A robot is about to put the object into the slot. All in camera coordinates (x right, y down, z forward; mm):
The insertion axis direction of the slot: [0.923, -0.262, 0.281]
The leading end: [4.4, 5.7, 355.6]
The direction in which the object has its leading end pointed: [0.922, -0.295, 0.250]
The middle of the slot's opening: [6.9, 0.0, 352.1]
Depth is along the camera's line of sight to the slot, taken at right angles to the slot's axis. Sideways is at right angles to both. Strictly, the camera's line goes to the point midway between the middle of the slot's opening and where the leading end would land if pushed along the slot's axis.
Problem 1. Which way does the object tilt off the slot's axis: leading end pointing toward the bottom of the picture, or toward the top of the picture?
up
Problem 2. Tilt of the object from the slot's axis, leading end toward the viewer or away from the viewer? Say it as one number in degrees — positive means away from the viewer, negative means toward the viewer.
-2
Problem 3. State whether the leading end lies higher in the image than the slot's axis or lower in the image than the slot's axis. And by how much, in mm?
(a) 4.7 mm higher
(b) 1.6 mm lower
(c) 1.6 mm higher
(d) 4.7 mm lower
d
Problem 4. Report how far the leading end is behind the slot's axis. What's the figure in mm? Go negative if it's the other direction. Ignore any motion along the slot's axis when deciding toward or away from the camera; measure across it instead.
4.5
